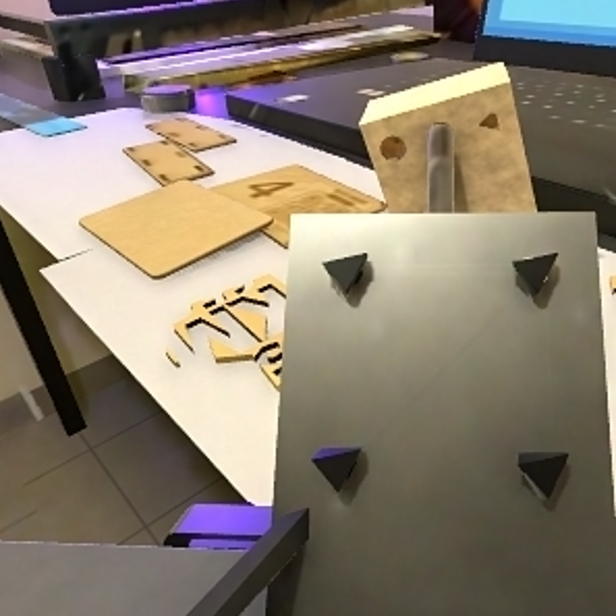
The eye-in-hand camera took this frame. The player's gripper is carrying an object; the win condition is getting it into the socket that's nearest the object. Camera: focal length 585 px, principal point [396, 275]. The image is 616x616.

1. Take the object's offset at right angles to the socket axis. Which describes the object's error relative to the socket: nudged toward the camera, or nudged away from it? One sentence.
It's nudged toward the camera.
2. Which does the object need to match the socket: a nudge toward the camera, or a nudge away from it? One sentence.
It needs a nudge away from the camera.
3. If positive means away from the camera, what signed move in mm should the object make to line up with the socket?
+1.9 mm
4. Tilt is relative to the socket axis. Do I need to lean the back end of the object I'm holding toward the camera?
Yes.
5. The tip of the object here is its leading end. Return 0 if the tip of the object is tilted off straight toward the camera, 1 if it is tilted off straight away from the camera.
0
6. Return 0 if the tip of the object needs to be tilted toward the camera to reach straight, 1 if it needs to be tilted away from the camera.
1
